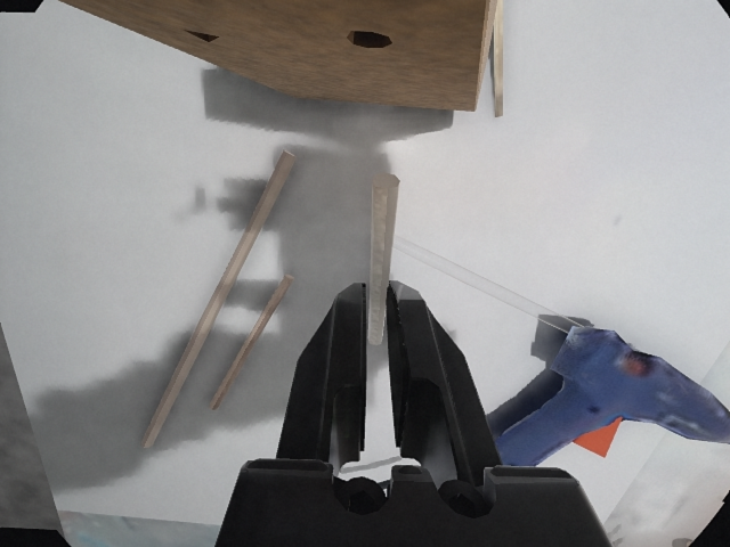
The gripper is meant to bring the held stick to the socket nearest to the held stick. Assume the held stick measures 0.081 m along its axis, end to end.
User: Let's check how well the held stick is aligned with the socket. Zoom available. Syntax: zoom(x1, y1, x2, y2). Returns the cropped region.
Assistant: zoom(250, 0, 590, 340)
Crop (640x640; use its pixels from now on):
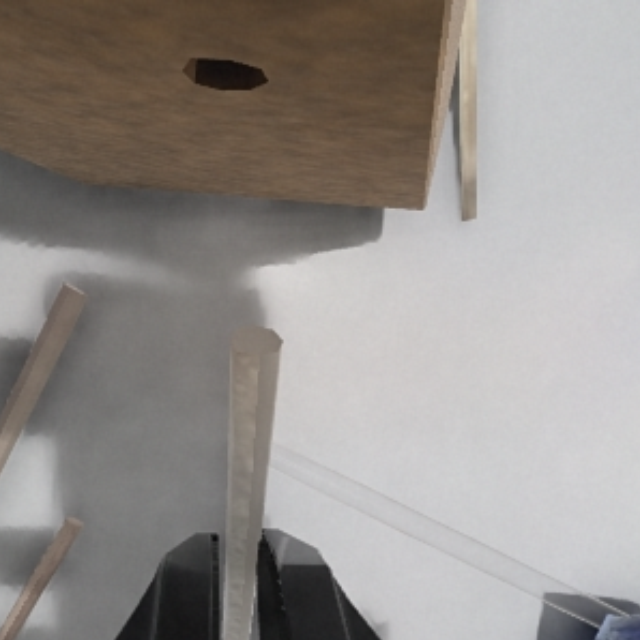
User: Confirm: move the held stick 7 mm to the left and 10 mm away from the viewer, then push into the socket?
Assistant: Not yet. That move goes the wrong way. Swing the held stick's rear end 5 degrees to the left and 29 degrees toward the viewer, pivoting on its leading end. Shift the held stick 7 mm to the left and 10 mm toward the viewer. Then guide it straight in.
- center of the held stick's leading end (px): (256, 340)
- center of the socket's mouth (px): (224, 75)
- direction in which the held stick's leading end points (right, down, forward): [0.01, -0.64, -0.77]
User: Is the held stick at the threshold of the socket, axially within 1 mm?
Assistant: no
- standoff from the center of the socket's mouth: 24 mm
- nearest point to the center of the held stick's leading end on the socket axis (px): (198, 339)
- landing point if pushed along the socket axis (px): (286, 116)
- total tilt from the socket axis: 30 degrees
